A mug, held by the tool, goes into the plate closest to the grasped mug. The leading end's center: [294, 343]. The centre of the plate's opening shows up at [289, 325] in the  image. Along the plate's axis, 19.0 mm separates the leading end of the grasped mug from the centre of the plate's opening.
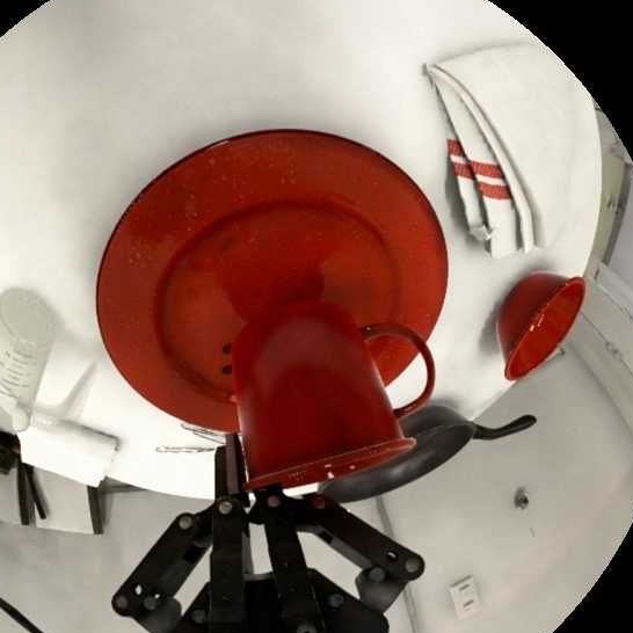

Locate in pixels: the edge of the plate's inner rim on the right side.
[436, 278]
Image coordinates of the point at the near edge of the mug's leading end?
[281, 304]
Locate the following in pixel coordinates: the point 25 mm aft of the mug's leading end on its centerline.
[304, 379]
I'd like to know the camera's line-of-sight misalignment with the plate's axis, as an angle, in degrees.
41
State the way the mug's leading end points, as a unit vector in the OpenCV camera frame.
[-0.19, -0.82, 0.55]
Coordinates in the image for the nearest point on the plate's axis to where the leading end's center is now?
[295, 344]
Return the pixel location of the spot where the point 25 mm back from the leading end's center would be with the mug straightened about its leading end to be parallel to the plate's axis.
[304, 373]
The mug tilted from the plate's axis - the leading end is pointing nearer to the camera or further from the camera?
Nearer
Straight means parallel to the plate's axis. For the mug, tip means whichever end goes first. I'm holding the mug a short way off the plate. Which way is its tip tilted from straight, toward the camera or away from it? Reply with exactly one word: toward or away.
toward
